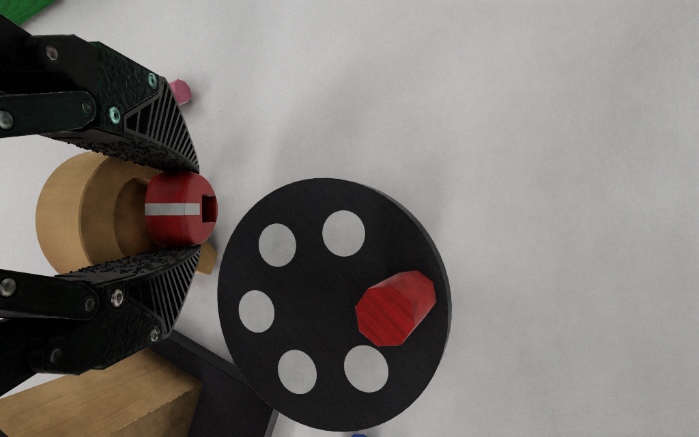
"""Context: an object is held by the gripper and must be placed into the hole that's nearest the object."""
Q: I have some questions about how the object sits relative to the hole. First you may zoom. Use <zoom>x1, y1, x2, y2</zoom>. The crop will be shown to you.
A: <zoom>80, 130, 250, 300</zoom>
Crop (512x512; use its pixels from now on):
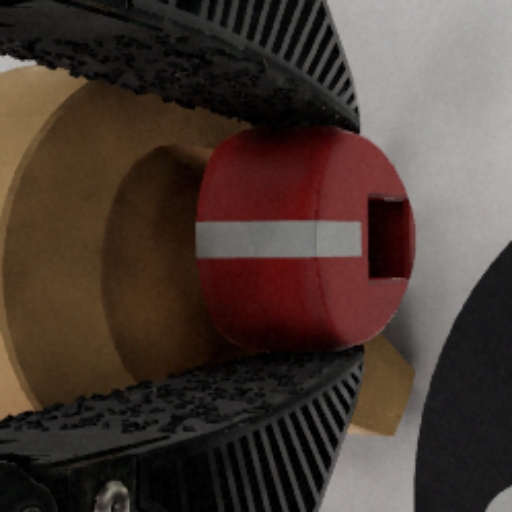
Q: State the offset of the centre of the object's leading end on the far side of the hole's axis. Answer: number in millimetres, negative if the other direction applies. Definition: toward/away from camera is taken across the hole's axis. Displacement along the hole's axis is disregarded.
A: 2.9
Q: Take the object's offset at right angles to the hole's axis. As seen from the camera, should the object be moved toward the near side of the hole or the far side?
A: near
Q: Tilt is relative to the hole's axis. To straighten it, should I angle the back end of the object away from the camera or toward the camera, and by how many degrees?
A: Toward the camera, 14 degrees
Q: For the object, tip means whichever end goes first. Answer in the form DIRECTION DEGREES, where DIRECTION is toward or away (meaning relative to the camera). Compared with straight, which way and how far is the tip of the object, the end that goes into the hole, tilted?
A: toward 14
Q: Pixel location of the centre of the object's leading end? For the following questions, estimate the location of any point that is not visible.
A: (254, 239)
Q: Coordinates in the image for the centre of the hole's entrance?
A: (206, 271)
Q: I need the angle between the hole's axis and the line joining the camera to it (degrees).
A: 43
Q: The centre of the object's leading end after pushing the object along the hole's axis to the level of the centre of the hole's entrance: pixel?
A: (221, 239)
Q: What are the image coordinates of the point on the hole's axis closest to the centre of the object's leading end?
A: (238, 271)
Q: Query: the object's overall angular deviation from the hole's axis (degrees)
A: 14
